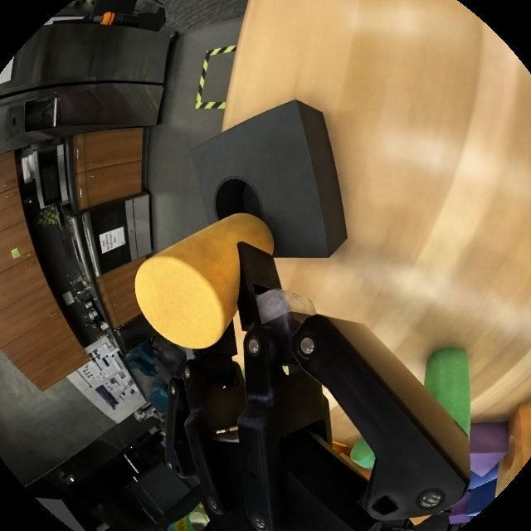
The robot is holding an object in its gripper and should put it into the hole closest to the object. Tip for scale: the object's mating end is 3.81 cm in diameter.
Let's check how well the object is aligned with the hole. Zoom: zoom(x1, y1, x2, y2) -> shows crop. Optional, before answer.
zoom(90, 120, 350, 380)
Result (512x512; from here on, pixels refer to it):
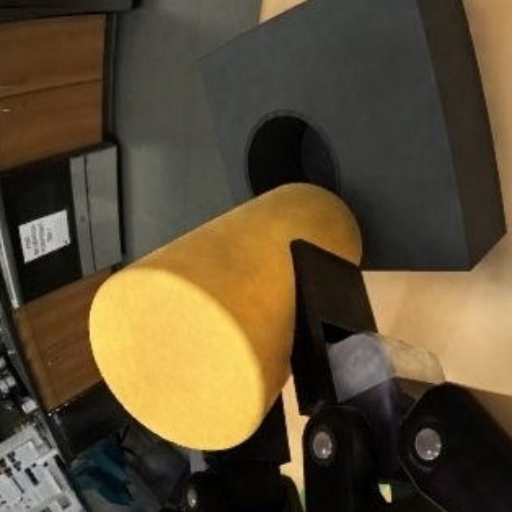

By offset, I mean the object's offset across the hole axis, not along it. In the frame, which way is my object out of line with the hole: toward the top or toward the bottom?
bottom

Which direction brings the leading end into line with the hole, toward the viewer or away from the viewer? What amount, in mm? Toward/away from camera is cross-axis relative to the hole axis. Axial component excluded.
away, 4 mm

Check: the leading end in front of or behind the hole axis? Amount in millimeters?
in front, 4 mm

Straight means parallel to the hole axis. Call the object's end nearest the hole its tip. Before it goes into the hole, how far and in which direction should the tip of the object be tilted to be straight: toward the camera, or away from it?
21° toward the camera

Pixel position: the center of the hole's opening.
[287, 174]

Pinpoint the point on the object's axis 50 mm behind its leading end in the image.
[228, 311]

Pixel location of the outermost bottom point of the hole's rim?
[309, 229]

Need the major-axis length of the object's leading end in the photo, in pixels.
120 px

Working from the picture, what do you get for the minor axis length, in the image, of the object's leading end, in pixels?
108 px

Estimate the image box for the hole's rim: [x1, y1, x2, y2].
[247, 115, 335, 229]

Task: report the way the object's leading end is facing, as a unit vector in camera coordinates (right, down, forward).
[0.24, -0.38, 0.89]

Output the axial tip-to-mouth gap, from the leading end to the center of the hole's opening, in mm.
8 mm

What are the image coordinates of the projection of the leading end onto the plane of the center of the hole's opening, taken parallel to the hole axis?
[319, 234]

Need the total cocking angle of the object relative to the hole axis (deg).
22°
